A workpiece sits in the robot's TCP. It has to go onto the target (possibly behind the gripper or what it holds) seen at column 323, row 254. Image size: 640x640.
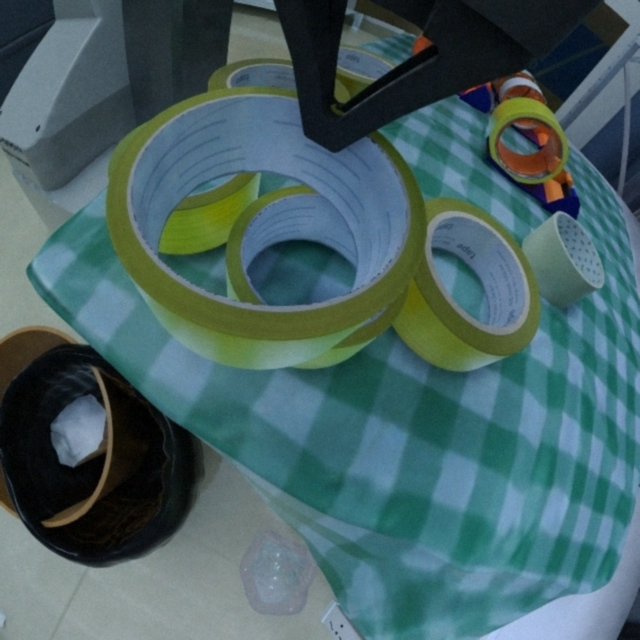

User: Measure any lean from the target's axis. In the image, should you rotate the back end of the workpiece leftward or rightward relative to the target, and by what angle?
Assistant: Leftward, 2°
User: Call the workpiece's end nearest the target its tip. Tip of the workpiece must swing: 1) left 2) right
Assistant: 2
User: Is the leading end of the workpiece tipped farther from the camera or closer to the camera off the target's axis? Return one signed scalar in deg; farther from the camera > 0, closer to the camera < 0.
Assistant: +3
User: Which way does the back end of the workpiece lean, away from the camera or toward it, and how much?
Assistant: Toward the camera, 3 degrees.
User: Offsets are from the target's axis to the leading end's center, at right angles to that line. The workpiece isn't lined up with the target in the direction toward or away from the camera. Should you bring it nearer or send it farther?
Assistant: Farther
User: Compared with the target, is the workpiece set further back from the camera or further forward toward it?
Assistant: Further forward
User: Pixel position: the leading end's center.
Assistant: (260, 247)
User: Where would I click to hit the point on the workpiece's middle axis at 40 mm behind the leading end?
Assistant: (276, 172)
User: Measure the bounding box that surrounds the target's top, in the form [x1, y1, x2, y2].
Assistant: [225, 185, 410, 347]
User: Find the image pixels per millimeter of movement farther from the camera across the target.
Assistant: 1.7
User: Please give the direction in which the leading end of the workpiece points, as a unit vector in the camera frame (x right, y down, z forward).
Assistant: [-0.27, 0.30, 0.92]
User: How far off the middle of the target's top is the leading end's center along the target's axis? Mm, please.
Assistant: 21.2 mm
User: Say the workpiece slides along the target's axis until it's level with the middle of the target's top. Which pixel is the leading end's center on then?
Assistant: (256, 274)
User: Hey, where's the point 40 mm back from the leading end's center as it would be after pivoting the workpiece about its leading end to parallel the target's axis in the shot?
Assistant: (273, 166)
